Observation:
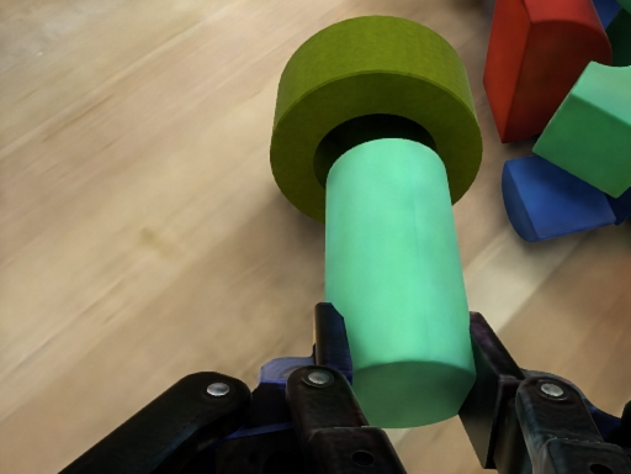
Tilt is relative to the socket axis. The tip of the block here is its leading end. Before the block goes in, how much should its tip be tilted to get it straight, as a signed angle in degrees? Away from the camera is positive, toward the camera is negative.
+2°

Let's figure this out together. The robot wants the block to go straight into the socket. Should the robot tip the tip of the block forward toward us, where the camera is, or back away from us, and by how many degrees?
Back away from us, 2 degrees.

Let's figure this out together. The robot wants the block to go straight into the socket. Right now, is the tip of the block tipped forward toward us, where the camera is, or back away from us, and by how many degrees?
Forward toward us, 2 degrees.

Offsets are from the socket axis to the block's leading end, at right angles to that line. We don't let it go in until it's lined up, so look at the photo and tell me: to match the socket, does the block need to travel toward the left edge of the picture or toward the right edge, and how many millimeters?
Toward the left edge, 3 mm
